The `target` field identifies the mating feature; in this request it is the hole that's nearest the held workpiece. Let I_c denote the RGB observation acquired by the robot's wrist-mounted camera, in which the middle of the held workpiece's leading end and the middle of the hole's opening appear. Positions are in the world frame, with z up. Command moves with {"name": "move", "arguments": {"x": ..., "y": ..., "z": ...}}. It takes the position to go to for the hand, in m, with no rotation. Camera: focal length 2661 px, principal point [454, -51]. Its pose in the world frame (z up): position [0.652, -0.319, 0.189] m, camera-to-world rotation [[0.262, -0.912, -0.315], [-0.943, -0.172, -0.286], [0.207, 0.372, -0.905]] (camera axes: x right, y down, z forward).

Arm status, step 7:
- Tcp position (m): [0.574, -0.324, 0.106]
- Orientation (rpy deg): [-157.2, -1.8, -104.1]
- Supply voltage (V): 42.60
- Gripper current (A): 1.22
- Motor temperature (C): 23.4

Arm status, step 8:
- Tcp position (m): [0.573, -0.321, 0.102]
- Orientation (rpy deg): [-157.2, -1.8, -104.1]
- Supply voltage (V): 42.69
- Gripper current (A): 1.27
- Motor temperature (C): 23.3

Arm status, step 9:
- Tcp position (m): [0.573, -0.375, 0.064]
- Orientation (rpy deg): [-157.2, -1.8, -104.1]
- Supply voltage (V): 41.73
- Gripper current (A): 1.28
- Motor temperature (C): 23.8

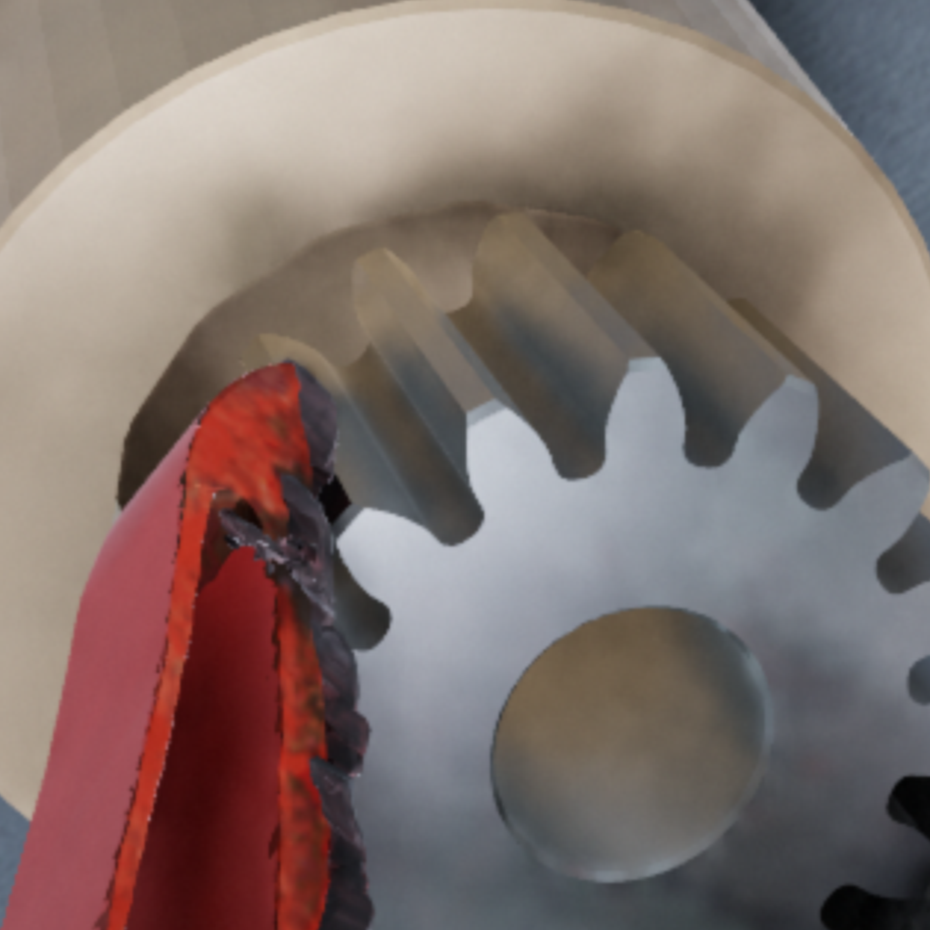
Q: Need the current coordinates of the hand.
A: [0.573, -0.375, 0.064]
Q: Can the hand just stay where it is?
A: {"name": "move", "arguments": {"x": 0.573, "y": -0.375, "z": 0.064}}
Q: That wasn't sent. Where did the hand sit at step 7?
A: [0.574, -0.324, 0.106]
